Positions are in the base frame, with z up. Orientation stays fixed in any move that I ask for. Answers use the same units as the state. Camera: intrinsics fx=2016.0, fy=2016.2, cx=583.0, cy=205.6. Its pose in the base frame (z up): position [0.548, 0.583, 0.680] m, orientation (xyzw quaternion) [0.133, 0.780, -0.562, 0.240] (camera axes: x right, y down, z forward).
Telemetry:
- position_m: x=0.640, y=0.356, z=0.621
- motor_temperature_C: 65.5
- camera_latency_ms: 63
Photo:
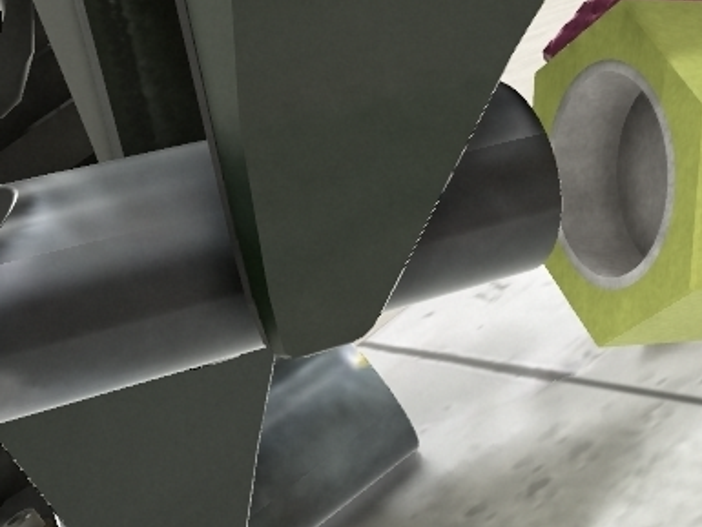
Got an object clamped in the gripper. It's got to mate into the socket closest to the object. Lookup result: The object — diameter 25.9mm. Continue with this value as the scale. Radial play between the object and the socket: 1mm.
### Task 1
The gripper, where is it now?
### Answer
x=0.640, y=0.356, z=0.621
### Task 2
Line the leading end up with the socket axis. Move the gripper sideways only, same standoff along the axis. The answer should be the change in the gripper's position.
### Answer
x=0.000, y=0.000, z=0.000
